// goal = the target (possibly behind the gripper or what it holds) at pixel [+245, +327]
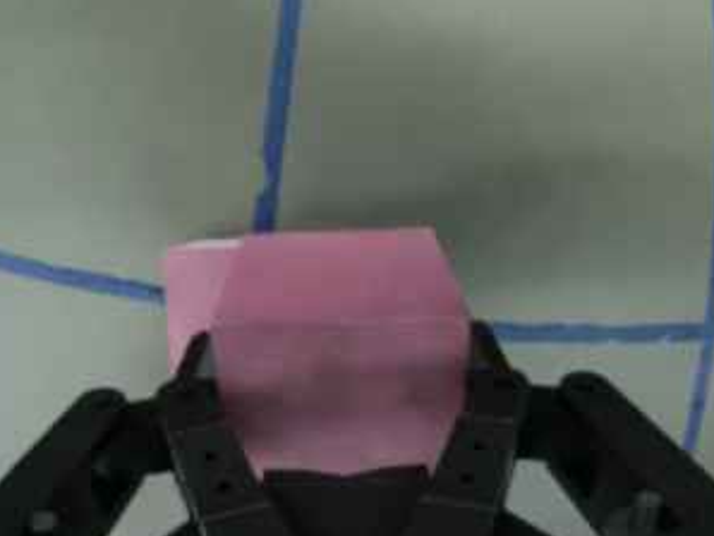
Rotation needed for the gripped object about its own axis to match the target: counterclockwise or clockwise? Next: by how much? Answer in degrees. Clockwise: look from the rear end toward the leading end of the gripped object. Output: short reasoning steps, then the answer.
Across its leading end, its midline runs from (249, 312) to (429, 306)
Matched to the target, that would run from (250, 315) to (429, 303)
So it's rolled about 2° clockwise
Final answer: 2° counterclockwise
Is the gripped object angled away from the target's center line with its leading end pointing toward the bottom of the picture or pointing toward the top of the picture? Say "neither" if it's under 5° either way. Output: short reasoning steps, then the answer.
Leading end at (339, 311)
50 mm back along its center line: (342, 403)
If it were straight, that would be at (342, 348)
The difference has a component of 57.9 px toward the bottom of the picture
At about 3.75 px/mm, that's 57.9 / 3.75 = 15.4 mm
Its rear end leans asin(15.4 / 50) = 18° that way, so its leading end points toward the top of the picture
Final answer: up
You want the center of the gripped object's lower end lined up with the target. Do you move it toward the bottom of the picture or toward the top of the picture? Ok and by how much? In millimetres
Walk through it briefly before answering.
Leading end at (339, 311), target at (245, 327)
Gap along the axis ≈ 17.2 mm
Pushed straight on, it lands at (338, 302)
Its miss has a component of 26.5 px toward the top of the picture
Scale that way ≈ 2.71 px/mm
Offset = 26.5 / 2.71 = 9.8 mm
Final answer: 9.8 mm down
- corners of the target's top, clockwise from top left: (159, 249), (320, 241), (333, 400), (175, 405)
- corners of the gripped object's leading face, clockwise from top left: (242, 232), (431, 226), (426, 376), (257, 382)
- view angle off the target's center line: 15°
